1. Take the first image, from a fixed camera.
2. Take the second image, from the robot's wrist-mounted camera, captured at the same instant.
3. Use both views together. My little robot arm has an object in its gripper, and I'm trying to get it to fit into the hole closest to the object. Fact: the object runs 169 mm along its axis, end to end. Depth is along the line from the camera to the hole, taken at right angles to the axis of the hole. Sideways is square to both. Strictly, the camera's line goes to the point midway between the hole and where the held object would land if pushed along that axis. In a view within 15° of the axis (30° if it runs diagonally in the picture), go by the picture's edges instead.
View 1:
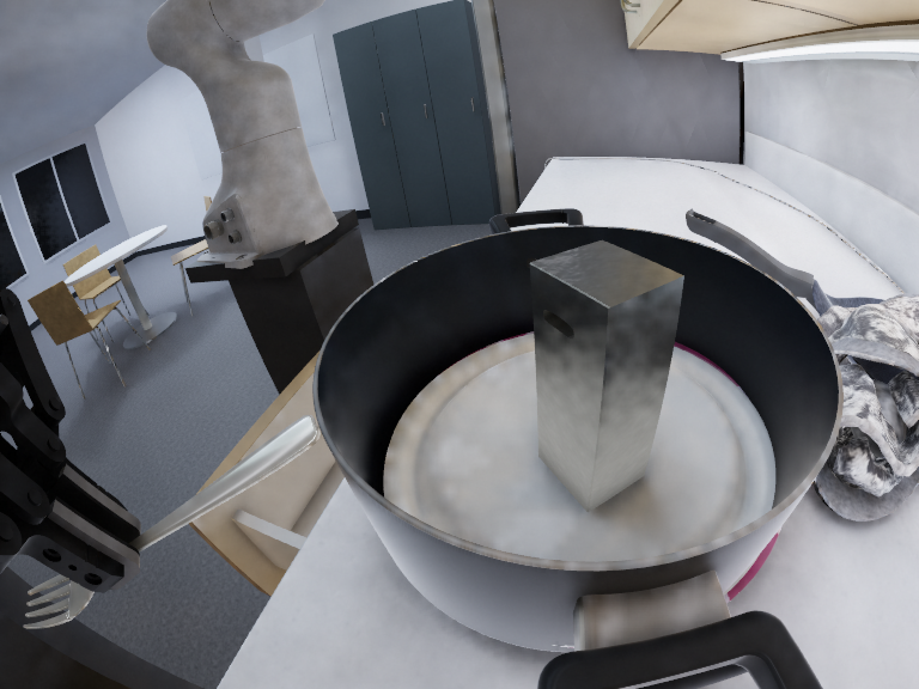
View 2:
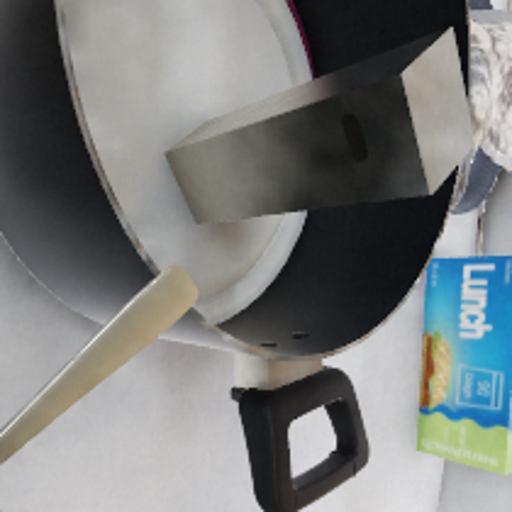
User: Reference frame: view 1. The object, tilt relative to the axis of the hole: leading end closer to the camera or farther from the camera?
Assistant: closer

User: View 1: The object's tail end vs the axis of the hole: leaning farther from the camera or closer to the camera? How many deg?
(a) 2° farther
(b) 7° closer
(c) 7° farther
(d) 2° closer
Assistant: a

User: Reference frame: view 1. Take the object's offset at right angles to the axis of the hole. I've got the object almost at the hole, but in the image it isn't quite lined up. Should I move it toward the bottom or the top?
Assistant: top

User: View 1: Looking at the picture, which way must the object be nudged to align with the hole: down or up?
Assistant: Up

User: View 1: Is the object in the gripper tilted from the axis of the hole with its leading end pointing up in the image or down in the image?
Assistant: up

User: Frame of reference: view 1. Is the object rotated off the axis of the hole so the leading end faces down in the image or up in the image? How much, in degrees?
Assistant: up, 12°

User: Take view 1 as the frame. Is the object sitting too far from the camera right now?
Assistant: Yes

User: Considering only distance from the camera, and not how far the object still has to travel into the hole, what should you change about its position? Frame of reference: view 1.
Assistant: Move it closer to the camera

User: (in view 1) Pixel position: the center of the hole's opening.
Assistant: (557, 323)

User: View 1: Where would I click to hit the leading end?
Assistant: (315, 424)

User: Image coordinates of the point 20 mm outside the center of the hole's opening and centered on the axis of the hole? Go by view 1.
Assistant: (509, 342)

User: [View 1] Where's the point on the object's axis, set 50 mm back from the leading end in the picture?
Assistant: (198, 504)

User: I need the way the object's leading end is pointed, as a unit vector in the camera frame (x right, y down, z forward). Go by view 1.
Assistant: [0.80, -0.55, 0.25]

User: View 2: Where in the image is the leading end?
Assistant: (189, 278)

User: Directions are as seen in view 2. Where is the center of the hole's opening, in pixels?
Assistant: (355, 138)

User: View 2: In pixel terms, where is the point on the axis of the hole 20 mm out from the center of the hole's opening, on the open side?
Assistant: (325, 166)

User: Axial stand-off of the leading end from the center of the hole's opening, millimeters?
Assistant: 87.7 mm

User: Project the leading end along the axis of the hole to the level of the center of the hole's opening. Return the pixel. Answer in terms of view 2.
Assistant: (344, 134)

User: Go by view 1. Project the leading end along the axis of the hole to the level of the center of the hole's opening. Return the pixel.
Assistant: (554, 327)

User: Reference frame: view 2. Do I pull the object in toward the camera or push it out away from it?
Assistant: Pull it in toward the camera, 1.5 mm.

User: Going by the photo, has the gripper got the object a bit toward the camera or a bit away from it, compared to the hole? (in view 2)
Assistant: A bit away from the camera, 1.5 mm.
